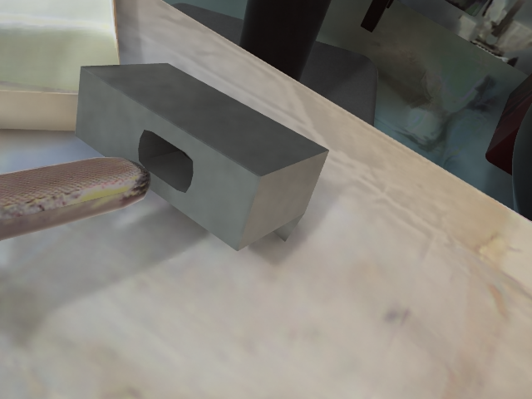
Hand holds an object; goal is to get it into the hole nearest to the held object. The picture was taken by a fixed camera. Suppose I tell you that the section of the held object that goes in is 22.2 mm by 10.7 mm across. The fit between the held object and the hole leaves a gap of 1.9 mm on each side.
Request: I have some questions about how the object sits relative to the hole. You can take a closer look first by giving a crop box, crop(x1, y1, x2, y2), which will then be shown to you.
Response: crop(0, 10, 310, 320)
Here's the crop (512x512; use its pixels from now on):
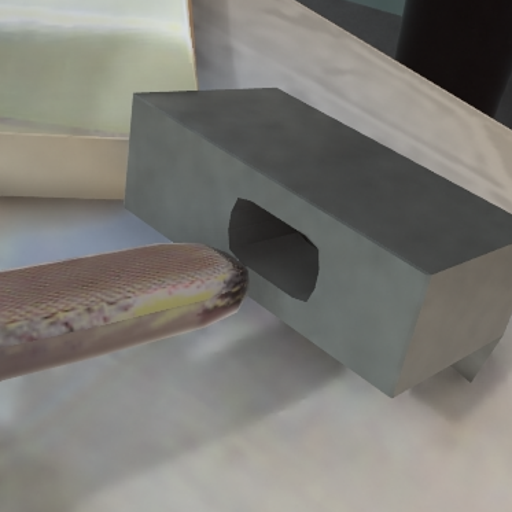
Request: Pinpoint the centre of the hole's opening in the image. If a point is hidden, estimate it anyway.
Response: (271, 249)
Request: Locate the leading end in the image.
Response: (235, 273)
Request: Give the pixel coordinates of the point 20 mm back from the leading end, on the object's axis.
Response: (133, 293)
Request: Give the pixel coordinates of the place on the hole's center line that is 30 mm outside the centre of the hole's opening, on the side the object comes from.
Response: (142, 283)
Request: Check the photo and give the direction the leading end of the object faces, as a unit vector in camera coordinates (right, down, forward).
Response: [0.73, -0.22, 0.64]
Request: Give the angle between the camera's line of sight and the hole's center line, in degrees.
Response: 49
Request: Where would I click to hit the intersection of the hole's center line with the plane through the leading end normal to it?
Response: (236, 258)
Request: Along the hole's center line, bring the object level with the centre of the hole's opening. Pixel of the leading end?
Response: (269, 263)
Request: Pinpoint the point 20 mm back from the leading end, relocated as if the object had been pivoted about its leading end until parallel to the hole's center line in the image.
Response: (145, 298)
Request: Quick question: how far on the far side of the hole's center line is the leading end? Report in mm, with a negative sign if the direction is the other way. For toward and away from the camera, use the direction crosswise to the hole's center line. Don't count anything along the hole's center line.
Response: 1.8
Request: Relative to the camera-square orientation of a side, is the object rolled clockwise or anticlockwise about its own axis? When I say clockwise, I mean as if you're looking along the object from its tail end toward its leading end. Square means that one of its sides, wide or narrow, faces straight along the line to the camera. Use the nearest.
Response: Clockwise
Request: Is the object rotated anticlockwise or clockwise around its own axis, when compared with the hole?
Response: Anticlockwise
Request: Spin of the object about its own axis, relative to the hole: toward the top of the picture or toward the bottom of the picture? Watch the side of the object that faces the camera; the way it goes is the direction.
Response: Up
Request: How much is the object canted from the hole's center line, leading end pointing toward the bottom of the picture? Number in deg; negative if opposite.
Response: 4
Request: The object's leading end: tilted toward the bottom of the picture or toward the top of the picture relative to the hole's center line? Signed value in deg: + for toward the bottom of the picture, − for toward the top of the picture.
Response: 4
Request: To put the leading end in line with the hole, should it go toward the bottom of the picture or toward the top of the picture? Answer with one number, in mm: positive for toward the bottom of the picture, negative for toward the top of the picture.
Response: -2.7
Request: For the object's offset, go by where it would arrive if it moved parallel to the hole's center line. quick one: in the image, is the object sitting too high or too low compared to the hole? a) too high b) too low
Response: b
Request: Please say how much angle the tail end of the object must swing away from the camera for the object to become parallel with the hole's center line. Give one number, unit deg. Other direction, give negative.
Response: -12
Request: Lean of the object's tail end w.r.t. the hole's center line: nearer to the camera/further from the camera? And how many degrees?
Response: 12° further
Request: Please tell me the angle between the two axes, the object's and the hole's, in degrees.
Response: 13
